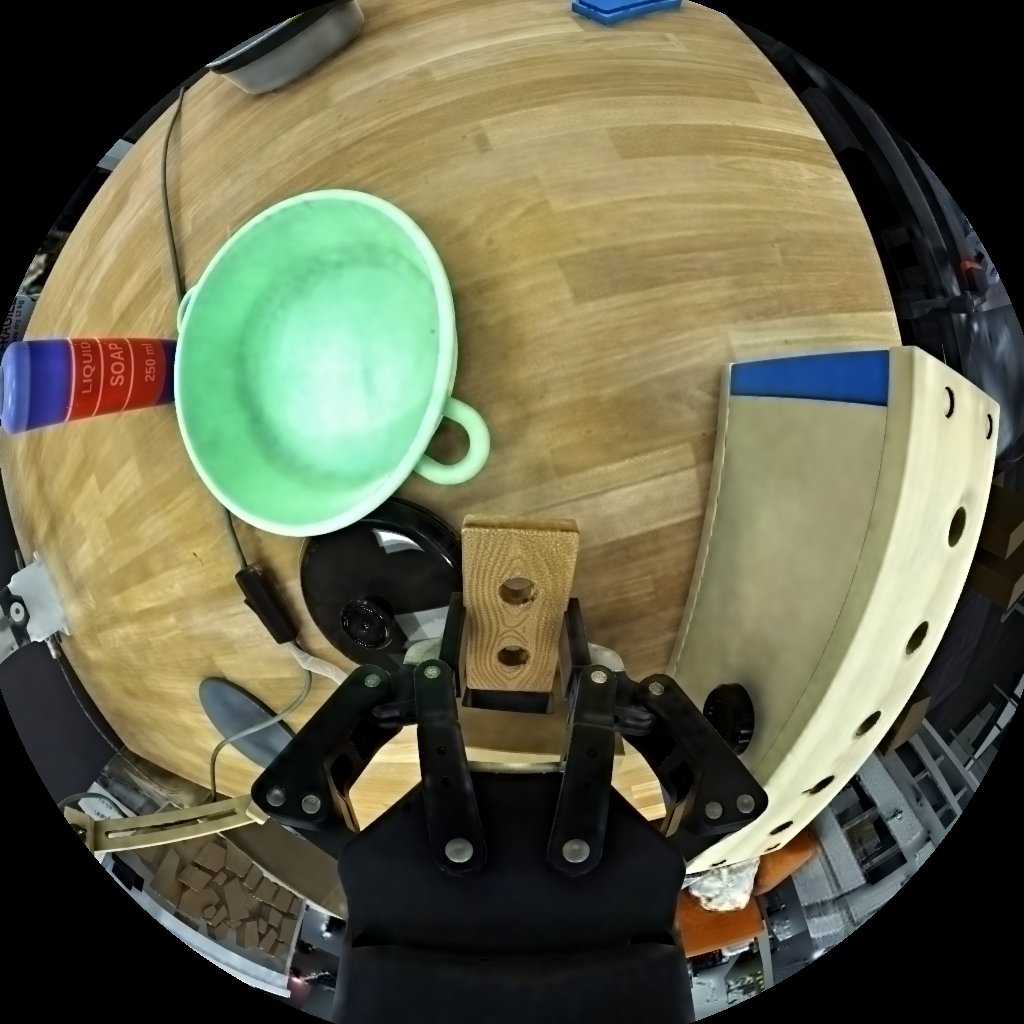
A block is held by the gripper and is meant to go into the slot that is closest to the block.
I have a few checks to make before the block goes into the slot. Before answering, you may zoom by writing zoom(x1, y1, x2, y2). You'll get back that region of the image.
zoom(290, 430, 700, 840)
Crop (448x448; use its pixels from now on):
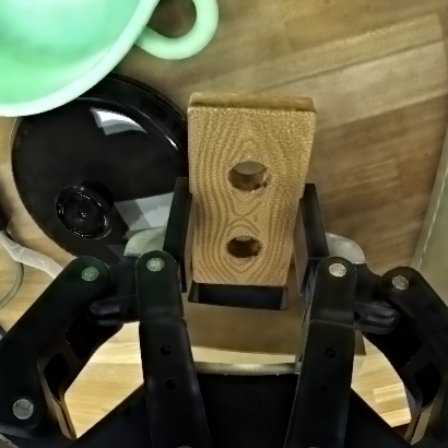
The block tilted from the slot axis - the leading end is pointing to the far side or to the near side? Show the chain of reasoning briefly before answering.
If it were straight, the block would be seen about 47° from end-on
It's seen about 37° from end-on
Its tail end leans 47 - 37 = 10° to the near side, so its leading end points to the far side
=> Far side
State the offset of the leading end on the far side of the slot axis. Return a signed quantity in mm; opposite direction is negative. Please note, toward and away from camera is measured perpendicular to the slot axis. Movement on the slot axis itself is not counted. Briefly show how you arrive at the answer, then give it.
Leading end at (239, 276), slot at (239, 295)
Gap along the axis ≈ 30.4 mm
Pushed straight in, it lands at (236, 319)
Its miss has a component of 24.6 px to the near side
Scale that way ≈ 1.4 px/mm
Offset = 24.6 / 1.4 = 17.6 mm
=> -17.6
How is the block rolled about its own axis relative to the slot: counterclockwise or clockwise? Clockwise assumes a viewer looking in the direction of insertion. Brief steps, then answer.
Across its leading end, its midline runs from (194, 274) to (284, 277)
Matched to the slot, that would run from (195, 271) to (284, 280)
So it's rolled about 5° counterclockwise
=> Counterclockwise
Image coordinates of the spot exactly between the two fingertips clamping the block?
(245, 197)
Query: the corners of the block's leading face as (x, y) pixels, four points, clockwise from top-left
(195, 265), (283, 268), (285, 286), (193, 283)
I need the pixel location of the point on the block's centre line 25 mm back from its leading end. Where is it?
(242, 240)
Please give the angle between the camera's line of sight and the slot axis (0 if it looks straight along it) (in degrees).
44
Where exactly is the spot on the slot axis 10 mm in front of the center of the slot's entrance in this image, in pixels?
(239, 281)
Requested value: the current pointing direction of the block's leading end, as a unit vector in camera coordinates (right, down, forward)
[-0.05, 0.89, 0.45]
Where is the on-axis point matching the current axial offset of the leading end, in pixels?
(241, 252)
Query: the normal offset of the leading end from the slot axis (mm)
17.5
